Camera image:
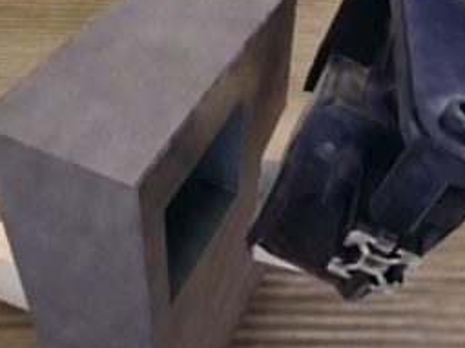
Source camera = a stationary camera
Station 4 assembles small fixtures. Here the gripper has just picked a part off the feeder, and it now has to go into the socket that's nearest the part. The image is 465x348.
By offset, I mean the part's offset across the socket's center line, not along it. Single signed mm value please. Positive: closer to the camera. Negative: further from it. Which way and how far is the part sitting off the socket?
-12.6
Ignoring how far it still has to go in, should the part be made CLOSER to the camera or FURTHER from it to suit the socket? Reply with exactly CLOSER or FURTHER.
CLOSER
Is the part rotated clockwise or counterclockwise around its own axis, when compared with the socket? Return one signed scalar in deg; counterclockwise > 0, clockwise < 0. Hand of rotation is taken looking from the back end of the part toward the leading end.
-11
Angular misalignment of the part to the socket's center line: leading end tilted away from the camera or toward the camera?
Toward
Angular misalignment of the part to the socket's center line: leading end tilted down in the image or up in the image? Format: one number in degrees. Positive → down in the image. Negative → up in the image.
7
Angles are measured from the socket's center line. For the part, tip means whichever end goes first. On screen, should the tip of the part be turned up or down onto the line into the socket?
up
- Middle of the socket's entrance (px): (207, 200)
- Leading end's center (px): (274, 169)
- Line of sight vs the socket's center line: 73°
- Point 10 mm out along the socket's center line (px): (250, 216)
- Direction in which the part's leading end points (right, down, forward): [-0.97, -0.18, 0.18]
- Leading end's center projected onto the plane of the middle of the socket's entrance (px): (240, 157)
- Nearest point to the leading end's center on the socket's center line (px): (244, 214)
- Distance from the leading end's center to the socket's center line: 16.8 mm
